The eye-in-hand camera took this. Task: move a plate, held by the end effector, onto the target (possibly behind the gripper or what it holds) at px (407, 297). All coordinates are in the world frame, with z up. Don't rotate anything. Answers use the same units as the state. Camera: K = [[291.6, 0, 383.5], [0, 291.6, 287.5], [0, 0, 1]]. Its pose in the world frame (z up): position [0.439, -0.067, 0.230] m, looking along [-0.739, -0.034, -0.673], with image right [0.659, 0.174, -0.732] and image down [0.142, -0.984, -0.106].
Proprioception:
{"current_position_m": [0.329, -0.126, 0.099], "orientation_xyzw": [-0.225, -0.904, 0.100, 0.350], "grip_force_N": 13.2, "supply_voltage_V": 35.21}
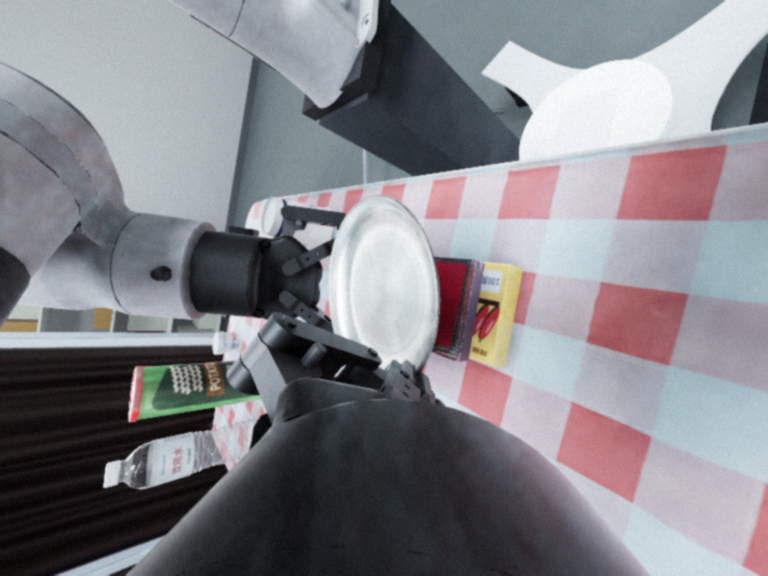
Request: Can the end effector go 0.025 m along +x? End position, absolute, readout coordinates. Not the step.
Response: [0.354, -0.126, 0.099]
